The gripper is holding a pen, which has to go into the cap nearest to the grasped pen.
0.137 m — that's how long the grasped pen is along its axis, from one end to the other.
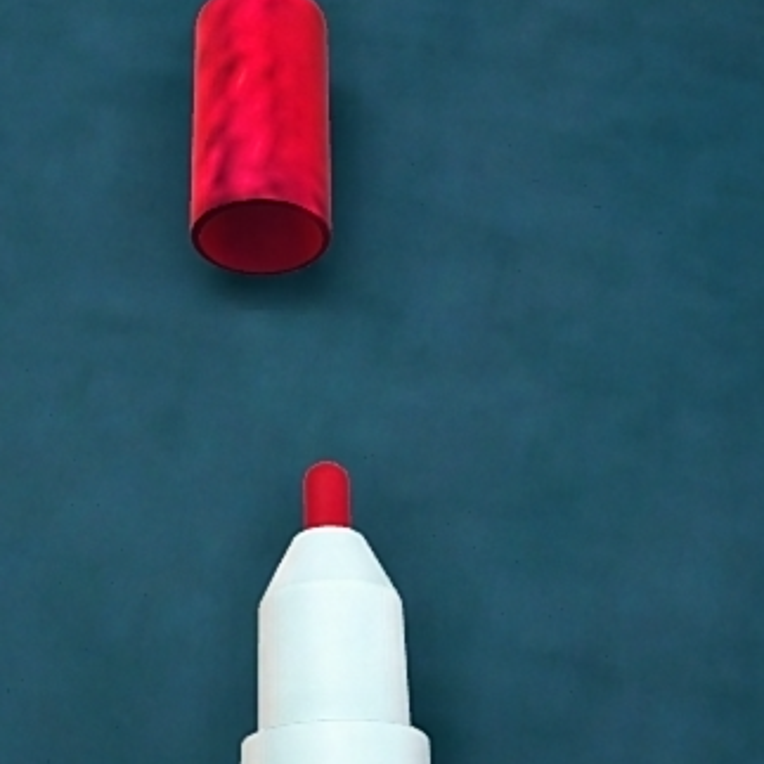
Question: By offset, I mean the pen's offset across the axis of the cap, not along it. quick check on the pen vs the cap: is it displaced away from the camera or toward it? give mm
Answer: toward the camera, 12.2 mm
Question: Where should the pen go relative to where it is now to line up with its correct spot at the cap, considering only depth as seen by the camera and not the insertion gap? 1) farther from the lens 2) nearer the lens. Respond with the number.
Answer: 1
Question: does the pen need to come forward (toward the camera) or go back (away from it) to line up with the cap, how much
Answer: back, 12.2 mm
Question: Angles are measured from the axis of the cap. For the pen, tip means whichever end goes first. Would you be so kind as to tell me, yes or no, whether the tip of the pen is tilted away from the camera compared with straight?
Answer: Yes
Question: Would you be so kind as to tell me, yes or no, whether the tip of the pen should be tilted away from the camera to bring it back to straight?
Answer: No
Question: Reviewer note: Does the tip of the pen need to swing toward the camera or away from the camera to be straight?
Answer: The tip needs to swing 5° toward the camera.
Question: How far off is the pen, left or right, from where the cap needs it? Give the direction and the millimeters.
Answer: 6.1 mm right
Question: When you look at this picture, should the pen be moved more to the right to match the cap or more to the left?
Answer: left
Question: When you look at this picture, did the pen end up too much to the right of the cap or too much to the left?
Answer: right
